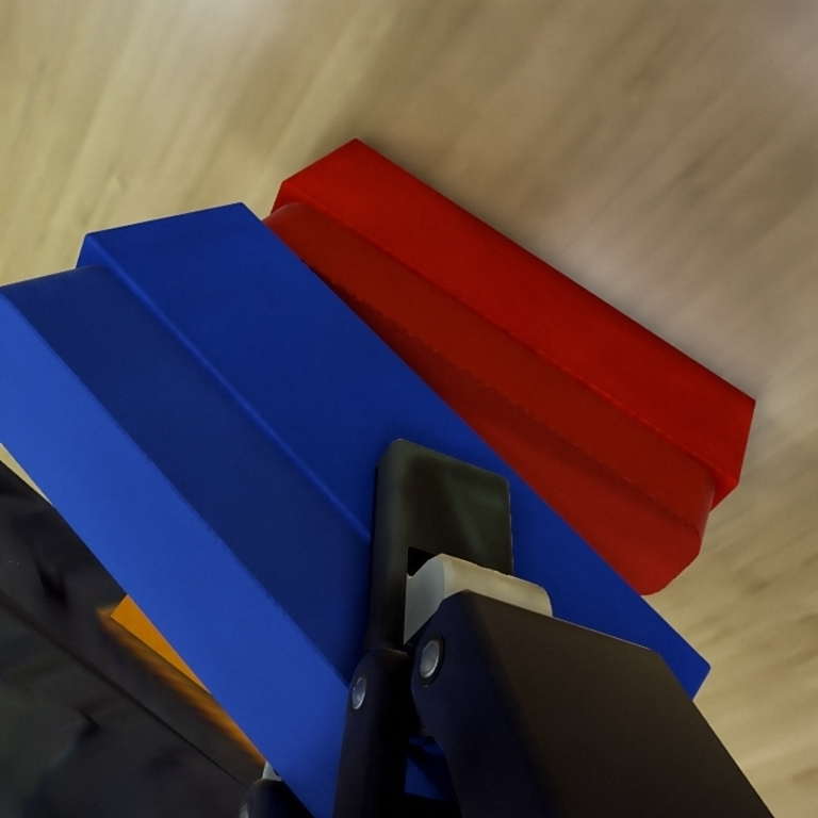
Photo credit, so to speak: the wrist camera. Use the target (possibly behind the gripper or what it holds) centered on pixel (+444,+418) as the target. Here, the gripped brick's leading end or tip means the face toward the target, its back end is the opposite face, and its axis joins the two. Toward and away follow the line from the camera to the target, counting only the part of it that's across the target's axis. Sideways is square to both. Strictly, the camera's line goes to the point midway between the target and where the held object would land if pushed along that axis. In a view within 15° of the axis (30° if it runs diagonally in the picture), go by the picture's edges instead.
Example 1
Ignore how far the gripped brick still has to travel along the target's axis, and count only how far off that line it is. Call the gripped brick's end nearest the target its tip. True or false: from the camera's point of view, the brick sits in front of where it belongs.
True

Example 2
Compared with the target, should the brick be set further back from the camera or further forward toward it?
Further back

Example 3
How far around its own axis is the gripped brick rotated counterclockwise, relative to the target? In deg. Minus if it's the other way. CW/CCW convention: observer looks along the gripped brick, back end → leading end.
-3

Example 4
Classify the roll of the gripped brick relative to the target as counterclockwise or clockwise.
clockwise

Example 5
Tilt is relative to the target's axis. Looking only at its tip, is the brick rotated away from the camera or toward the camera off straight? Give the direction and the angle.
Away from the camera, 2°

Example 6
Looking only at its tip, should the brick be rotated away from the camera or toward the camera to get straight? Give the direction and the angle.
Toward the camera, 2°

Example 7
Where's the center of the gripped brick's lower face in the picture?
(419, 464)

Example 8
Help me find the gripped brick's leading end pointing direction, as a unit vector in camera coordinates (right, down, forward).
[0.57, -0.32, 0.76]

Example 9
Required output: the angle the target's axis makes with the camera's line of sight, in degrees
39

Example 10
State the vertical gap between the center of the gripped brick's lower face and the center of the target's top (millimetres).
24

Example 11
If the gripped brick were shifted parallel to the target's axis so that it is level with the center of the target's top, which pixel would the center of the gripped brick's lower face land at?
(462, 405)
